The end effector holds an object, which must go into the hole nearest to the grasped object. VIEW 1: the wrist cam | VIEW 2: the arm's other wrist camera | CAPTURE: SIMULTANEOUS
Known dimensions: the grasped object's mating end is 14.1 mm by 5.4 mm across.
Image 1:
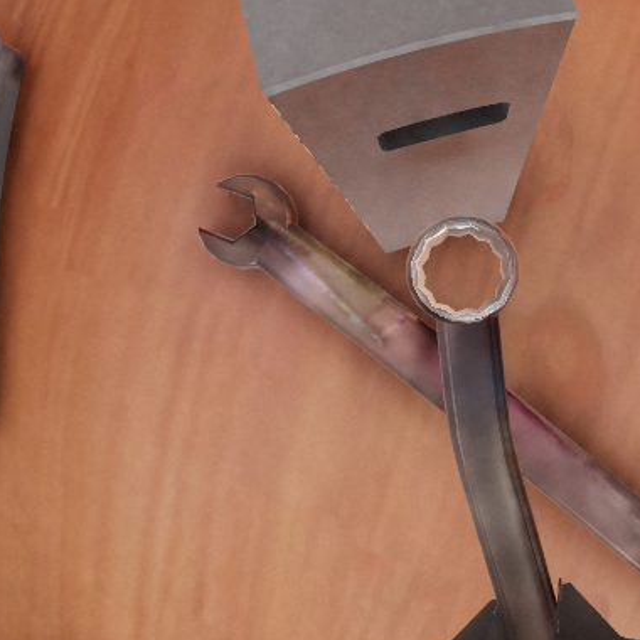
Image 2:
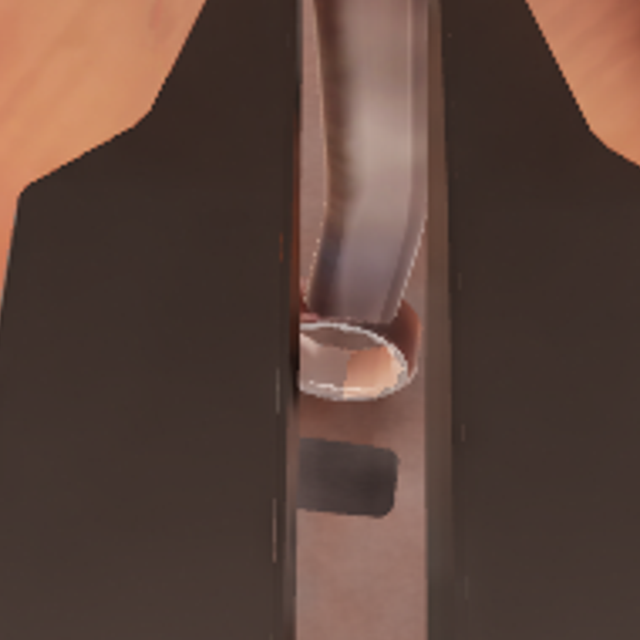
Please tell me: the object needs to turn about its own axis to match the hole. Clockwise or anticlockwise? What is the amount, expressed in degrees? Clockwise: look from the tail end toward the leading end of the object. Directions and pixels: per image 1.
0°

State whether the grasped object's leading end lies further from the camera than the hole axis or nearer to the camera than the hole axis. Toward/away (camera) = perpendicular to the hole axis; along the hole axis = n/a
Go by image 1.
further

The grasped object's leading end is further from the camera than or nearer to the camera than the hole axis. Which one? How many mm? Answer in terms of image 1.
further, 4.4 mm

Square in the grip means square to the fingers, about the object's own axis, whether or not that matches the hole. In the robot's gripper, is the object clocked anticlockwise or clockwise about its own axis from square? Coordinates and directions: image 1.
clockwise
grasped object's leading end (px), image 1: (447, 219)
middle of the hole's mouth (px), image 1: (443, 126)
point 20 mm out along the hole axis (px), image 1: (488, 276)
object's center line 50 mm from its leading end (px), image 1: (547, 582)
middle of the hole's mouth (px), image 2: (313, 474)
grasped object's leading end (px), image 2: (342, 380)
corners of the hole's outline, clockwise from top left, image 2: (237, 429), (401, 448), (391, 520), (223, 500)
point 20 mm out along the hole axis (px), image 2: (302, 372)
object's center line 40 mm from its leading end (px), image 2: (326, 105)
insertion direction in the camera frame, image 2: [0.03, 0.62, 0.78]
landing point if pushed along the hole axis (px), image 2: (345, 434)
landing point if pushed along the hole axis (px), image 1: (425, 143)
